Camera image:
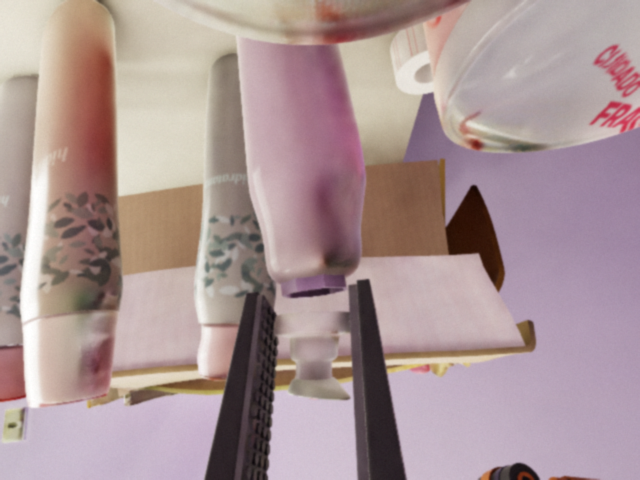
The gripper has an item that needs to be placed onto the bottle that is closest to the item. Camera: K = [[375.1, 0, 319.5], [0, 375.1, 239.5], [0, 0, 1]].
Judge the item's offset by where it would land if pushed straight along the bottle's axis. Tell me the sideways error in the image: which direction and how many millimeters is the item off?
Left, 0.7 mm
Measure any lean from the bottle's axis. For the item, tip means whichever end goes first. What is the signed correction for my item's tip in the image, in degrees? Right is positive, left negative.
-5°
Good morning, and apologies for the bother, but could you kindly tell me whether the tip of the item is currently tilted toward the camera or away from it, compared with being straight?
Away
